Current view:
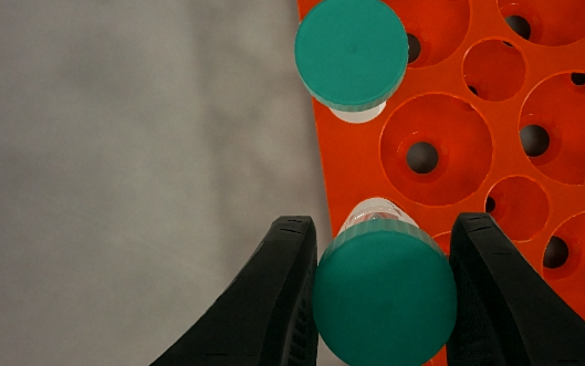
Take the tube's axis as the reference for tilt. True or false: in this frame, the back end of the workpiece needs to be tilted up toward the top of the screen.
True
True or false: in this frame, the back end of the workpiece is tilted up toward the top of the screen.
False
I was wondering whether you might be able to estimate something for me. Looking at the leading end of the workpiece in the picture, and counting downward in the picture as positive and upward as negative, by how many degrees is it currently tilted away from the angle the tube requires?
-7°
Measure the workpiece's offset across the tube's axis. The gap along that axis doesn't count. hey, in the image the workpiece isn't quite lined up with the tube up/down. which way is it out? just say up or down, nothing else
down
